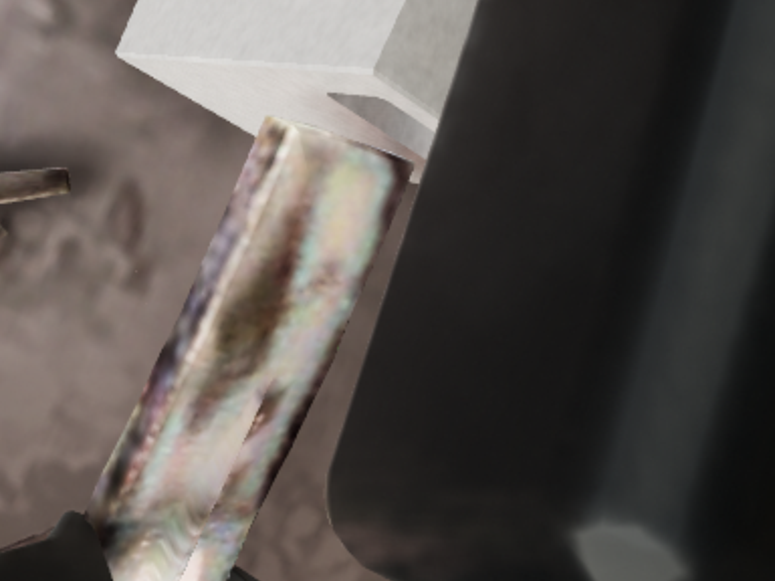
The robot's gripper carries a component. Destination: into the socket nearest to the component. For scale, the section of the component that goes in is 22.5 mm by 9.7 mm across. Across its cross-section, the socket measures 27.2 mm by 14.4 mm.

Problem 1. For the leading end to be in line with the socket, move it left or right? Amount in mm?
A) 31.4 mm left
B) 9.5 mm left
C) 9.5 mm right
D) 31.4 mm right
C
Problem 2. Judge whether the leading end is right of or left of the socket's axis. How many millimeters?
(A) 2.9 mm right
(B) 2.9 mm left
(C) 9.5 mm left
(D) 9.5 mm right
C
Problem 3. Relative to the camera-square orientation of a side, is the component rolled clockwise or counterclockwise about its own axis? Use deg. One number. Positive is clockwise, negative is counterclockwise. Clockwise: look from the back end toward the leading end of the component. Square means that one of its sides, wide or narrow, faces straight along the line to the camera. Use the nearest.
35
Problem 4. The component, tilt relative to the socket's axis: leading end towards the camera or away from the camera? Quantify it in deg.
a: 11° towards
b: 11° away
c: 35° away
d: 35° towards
a
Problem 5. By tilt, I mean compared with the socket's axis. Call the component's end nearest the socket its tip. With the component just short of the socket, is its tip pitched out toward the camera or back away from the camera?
Out toward the camera
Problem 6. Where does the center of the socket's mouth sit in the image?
x=420, y=140
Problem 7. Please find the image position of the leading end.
x=346, y=133
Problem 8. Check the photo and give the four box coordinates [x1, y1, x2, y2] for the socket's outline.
[318, 90, 519, 188]
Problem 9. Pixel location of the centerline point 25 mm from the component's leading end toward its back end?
x=274, y=298
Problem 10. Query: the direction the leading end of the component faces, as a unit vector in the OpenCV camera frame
[0.37, -0.87, -0.31]
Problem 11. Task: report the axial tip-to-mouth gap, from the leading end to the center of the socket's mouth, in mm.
3.0
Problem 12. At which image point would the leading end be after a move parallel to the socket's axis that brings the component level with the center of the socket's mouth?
x=356, y=112
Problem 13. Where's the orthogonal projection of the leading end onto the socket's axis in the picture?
x=410, y=161
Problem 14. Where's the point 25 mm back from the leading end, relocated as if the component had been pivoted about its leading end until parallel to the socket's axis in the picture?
x=269, y=299
